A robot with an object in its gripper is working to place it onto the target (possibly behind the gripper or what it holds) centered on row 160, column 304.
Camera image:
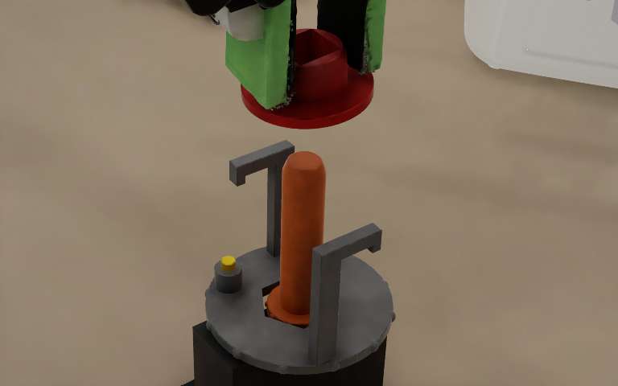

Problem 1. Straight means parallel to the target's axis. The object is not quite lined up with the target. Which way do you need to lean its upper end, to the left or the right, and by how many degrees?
To the right, 3°

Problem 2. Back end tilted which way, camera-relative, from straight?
Toward the camera.

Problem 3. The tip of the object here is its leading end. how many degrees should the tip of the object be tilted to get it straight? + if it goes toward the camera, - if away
+2°
